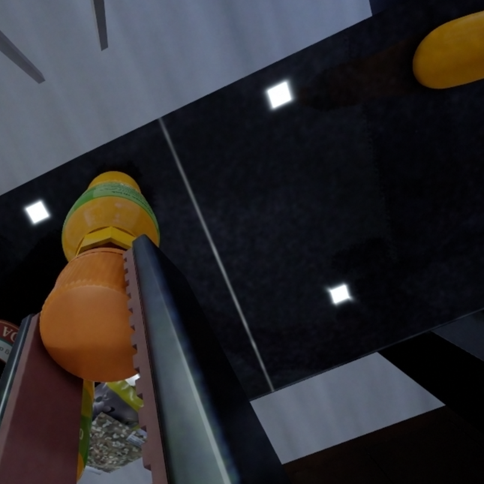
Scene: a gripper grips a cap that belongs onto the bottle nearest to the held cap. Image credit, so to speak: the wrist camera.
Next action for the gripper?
Swing the cap's tail end 8° right and 3° to the near side, pivoting on its leading end. Shift the cap 1.8 mm to the near side. Then push it straight on.

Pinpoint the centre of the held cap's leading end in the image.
(109, 297)

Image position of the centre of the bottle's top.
(108, 275)

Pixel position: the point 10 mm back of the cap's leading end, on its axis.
(102, 317)

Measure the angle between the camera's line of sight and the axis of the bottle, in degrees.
25

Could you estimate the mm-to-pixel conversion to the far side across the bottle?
2.7

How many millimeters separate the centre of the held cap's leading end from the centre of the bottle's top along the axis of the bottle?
11.3 mm

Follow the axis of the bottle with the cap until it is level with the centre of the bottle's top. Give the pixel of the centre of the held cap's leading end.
(110, 280)

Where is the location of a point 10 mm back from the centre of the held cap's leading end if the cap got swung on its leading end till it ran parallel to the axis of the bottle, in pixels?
(108, 316)
